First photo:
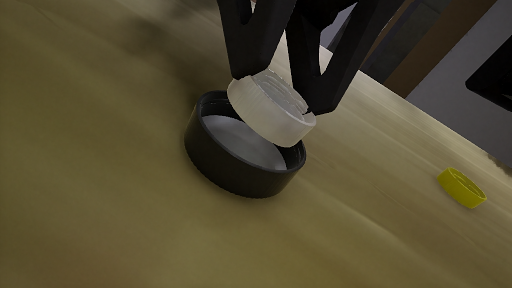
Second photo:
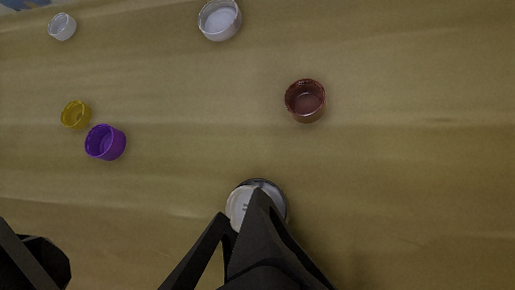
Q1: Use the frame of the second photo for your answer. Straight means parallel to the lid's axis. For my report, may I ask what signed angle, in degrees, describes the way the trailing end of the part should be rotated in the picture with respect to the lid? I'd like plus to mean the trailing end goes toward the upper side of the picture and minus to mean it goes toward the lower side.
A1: +5.3°

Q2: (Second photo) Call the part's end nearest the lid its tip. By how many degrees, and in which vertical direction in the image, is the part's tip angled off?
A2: 5.3° up

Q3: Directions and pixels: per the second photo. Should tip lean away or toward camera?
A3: away

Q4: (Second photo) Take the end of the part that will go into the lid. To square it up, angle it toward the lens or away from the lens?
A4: Away from the lens
